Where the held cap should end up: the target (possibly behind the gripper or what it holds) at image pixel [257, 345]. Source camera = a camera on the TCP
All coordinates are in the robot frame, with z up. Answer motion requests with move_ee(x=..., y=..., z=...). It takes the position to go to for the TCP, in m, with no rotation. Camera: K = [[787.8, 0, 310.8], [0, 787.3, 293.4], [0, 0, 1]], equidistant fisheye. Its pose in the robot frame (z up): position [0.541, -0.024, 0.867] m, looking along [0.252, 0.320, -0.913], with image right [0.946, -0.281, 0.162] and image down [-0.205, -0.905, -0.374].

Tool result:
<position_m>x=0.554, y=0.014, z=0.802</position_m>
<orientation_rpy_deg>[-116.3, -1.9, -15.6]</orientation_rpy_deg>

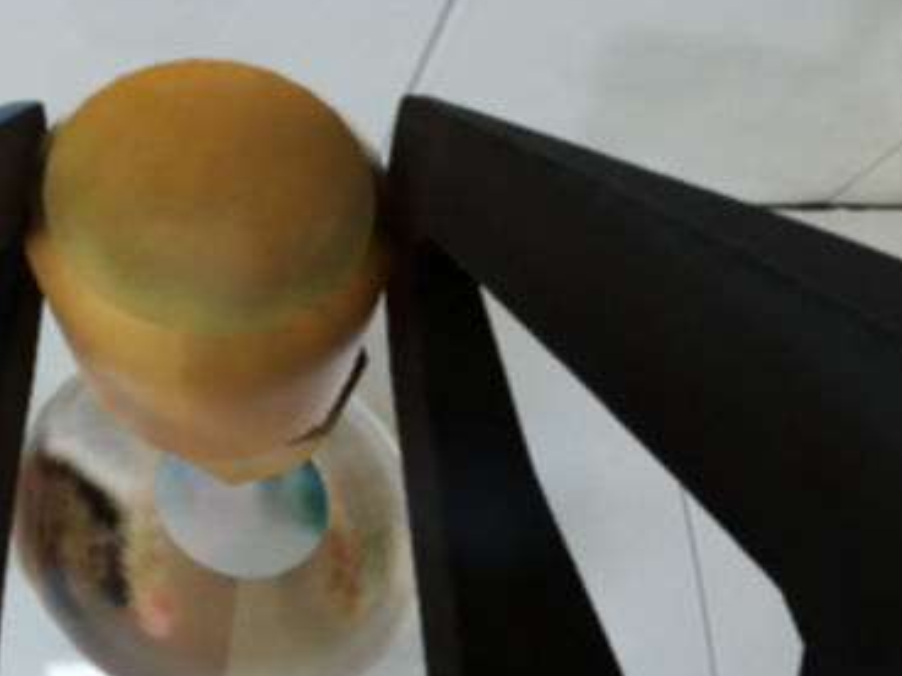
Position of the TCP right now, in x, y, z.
x=0.554, y=0.014, z=0.802
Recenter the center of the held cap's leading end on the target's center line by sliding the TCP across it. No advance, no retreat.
move_ee(x=0.560, y=0.012, z=0.802)
